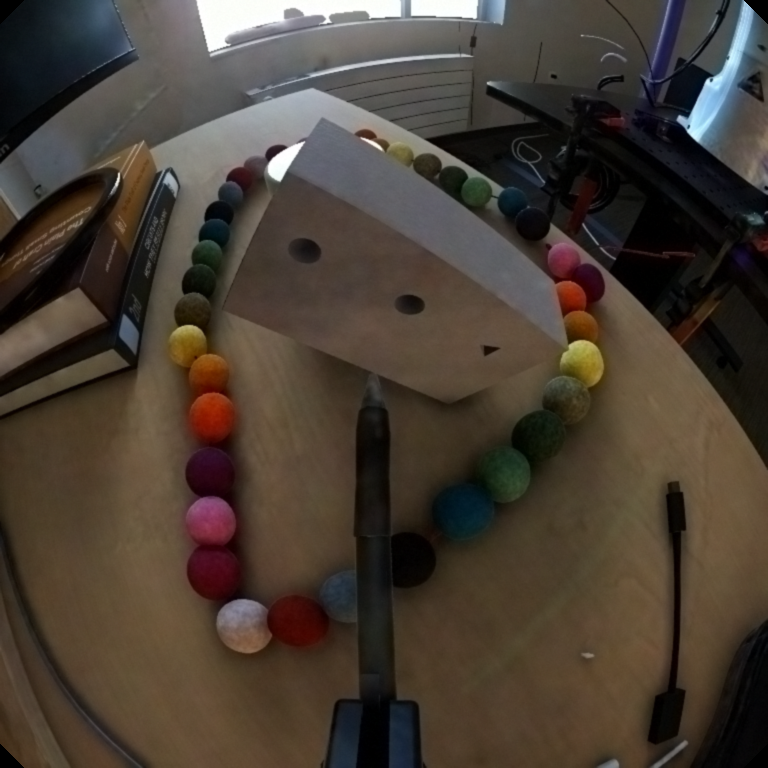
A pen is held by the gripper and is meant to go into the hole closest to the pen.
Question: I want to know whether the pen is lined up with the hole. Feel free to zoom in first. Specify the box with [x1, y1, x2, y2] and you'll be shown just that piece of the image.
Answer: [240, 220, 550, 530]
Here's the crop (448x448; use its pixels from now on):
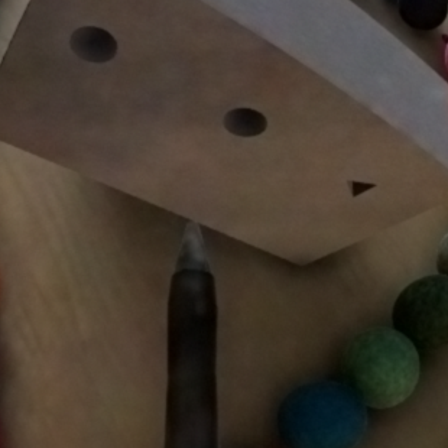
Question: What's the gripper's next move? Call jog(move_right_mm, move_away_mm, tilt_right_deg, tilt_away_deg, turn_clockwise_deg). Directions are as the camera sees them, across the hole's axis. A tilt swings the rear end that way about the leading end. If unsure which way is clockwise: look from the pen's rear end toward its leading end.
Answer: jog(9.6, -0.3, -7, 1, 0)
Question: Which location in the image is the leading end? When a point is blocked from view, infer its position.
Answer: (192, 223)
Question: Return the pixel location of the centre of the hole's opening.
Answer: (245, 122)
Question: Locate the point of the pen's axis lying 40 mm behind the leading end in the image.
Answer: (194, 406)
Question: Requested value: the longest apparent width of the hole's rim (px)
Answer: 45 px
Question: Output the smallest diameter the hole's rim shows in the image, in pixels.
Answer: 29 px
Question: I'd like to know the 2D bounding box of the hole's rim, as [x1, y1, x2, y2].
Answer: [222, 108, 267, 136]
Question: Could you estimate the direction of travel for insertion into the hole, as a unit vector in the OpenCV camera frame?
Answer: [0.10, -0.88, 0.46]
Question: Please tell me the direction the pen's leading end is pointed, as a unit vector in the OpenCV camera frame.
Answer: [-0.02, -0.88, 0.47]
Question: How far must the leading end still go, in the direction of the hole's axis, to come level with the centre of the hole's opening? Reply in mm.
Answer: 30.0 mm
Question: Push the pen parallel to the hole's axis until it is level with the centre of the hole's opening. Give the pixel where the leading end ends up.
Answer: (206, 119)
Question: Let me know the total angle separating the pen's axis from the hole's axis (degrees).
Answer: 7.0 degrees
